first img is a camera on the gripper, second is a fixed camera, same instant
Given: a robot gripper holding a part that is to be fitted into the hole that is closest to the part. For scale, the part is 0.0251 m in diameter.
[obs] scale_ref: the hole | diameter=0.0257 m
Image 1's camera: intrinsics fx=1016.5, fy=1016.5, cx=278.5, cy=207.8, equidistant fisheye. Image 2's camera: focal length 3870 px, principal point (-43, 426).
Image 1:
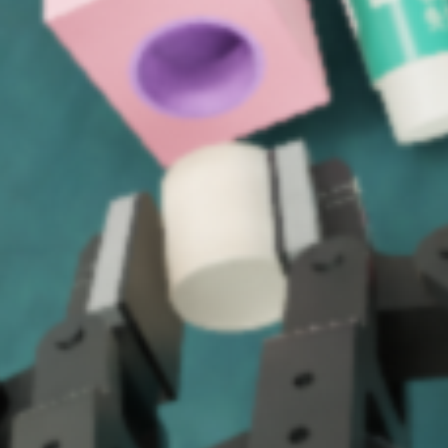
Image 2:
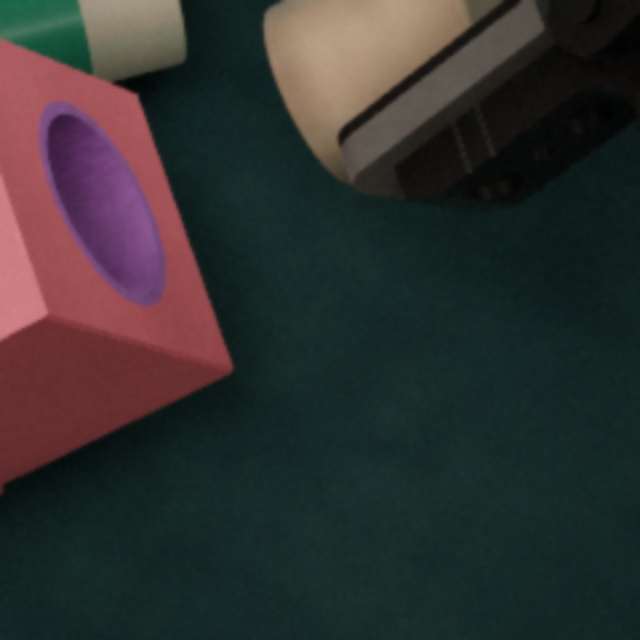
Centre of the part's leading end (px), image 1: (225, 185)
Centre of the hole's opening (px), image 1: (197, 69)
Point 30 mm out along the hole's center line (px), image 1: (208, 173)
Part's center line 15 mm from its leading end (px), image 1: (233, 247)
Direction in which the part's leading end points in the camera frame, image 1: [-0.13, -0.78, 0.61]
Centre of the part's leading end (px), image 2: (312, 96)
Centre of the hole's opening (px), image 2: (103, 203)
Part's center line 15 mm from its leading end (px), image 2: (415, 46)
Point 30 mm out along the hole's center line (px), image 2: (299, 101)
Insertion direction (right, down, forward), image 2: [-0.81, 0.40, 0.42]
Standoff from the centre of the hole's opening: 30.4 mm
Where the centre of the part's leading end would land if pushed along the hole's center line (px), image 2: (116, 198)
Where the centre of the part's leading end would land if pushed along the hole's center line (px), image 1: (213, 80)

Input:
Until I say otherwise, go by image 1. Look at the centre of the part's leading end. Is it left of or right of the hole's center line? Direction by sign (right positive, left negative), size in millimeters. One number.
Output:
3.1

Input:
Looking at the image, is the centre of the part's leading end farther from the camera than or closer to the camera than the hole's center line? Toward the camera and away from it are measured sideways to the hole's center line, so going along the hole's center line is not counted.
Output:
Farther

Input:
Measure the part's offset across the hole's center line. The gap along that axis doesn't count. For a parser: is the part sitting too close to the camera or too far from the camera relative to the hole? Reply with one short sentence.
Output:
It is too far from the camera.

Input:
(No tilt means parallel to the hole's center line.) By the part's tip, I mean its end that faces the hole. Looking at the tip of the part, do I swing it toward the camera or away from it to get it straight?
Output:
Away

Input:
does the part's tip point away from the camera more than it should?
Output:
no

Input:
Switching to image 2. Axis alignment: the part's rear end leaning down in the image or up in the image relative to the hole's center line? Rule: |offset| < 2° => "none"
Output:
none
